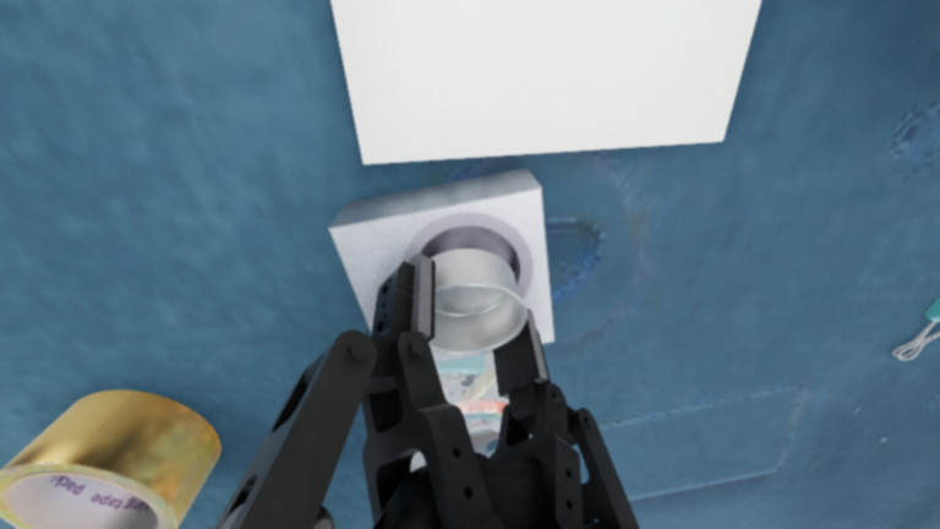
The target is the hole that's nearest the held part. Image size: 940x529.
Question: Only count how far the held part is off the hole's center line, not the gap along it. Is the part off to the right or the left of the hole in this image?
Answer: The left
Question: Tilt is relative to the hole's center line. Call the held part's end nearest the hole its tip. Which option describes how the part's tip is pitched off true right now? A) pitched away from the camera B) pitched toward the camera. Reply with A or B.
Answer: B
